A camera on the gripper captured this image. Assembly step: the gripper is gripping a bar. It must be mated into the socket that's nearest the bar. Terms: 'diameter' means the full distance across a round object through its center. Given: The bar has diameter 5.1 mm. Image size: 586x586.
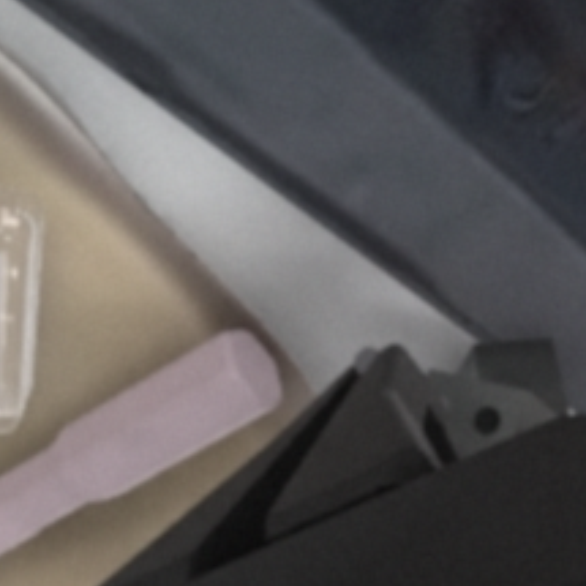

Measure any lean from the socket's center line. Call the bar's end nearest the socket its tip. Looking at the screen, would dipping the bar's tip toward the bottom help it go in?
No

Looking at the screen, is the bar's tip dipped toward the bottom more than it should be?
Yes

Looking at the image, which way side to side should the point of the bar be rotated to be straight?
Left
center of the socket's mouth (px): (486, 420)
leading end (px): (436, 408)
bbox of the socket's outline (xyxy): [472, 406, 501, 435]
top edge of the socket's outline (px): (486, 406)
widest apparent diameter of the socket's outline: 30 px
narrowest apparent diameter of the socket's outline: 27 px
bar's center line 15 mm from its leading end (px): (398, 382)
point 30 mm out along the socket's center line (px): (429, 379)
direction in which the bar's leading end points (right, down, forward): [0.51, 0.31, 0.80]
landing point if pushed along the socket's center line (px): (455, 421)
